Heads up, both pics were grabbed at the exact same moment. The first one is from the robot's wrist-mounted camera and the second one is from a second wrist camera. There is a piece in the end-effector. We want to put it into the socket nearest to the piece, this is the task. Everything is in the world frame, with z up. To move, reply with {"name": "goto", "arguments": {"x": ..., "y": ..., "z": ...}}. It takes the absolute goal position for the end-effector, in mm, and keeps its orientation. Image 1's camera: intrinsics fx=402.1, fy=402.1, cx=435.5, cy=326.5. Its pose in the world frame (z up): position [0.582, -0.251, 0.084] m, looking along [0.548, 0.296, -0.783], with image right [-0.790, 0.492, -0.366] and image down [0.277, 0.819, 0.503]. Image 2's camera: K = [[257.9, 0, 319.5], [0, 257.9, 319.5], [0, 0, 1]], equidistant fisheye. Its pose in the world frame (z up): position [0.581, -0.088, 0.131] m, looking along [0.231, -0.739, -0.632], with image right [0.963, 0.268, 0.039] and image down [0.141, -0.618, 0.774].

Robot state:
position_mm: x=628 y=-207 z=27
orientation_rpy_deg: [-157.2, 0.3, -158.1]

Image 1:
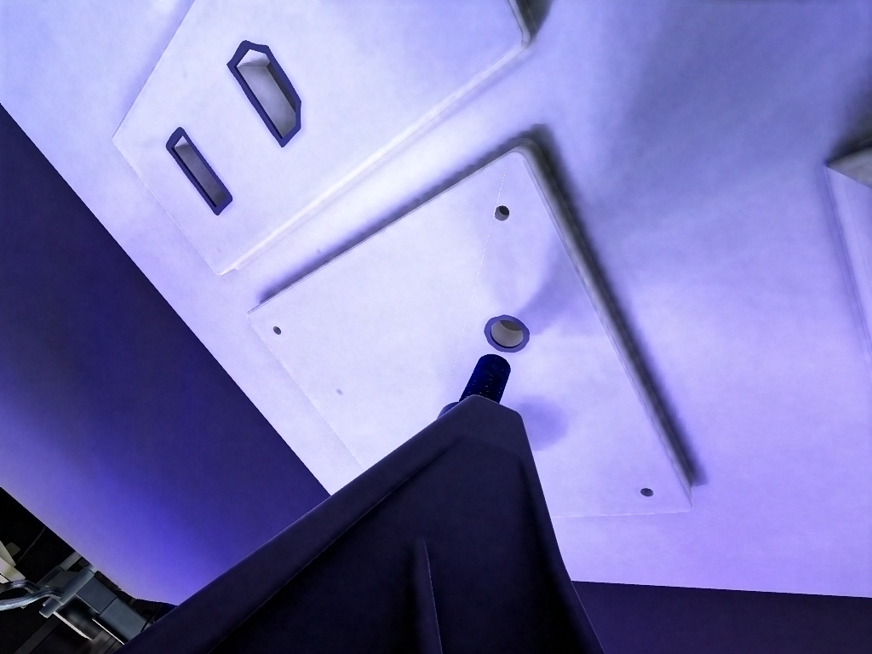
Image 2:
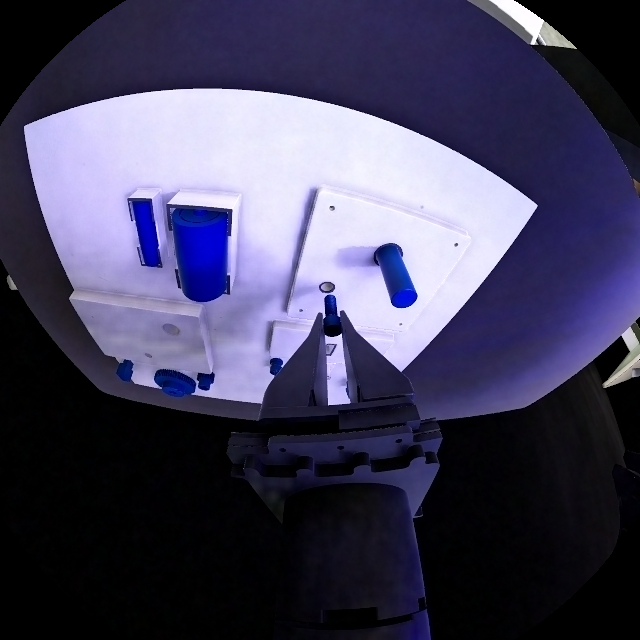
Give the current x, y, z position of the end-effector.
x=628 y=-207 z=27
